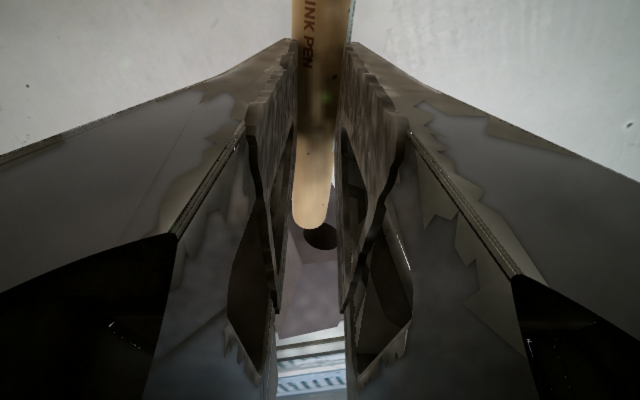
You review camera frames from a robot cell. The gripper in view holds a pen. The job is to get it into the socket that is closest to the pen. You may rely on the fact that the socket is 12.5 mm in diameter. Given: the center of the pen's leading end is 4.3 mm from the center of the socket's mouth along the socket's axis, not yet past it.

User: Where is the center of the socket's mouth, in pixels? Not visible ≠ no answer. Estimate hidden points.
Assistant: (322, 235)

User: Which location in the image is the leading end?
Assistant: (308, 222)

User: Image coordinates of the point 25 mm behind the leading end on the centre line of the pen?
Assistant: (312, 159)

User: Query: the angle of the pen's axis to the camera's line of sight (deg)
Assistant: 41

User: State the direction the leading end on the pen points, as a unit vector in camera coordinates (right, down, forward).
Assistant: [-0.07, 0.71, 0.71]

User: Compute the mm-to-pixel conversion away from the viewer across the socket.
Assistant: 2.2

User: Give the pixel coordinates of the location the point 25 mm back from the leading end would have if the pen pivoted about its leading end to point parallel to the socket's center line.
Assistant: (327, 157)

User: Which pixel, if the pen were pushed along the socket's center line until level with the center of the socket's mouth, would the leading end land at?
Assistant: (306, 231)

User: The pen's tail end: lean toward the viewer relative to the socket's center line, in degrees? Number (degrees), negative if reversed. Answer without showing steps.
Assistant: 7

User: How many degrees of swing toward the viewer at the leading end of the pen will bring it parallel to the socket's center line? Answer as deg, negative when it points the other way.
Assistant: 7

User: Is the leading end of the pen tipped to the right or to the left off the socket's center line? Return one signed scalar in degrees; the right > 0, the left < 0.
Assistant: 8

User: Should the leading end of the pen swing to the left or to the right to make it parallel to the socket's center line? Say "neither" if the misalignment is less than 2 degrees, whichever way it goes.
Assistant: Left

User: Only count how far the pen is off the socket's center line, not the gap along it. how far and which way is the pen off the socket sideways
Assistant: 5 mm left

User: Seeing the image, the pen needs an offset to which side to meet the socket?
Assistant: The right
